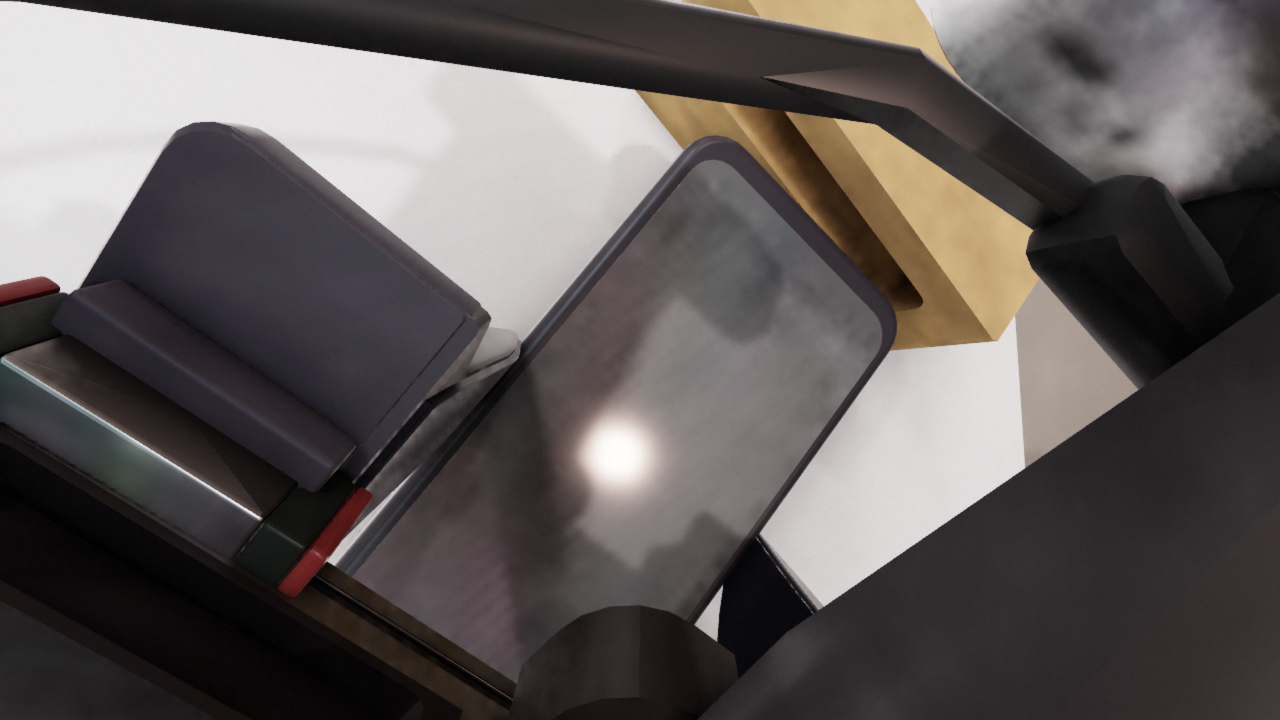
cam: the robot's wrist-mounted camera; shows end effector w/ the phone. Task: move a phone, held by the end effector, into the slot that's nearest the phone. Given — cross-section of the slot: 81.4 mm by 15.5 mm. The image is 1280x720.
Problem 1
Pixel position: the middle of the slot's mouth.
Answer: [819, 195]

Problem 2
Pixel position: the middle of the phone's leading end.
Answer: [812, 227]

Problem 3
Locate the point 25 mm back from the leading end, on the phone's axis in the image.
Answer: [755, 299]

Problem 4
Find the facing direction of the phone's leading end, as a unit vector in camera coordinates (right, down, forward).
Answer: [0.62, -0.77, 0.15]

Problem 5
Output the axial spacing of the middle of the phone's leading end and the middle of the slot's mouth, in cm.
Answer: 0.75 cm

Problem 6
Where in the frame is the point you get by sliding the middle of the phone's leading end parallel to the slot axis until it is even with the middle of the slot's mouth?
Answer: [828, 209]

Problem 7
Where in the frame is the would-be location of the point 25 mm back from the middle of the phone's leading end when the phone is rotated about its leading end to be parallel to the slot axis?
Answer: [755, 290]

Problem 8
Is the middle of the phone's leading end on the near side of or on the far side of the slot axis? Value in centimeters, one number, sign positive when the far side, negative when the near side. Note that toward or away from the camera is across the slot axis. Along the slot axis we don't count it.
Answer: +0.16

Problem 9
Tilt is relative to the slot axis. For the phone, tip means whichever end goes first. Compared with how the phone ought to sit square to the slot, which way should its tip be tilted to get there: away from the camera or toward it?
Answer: Away from the camera
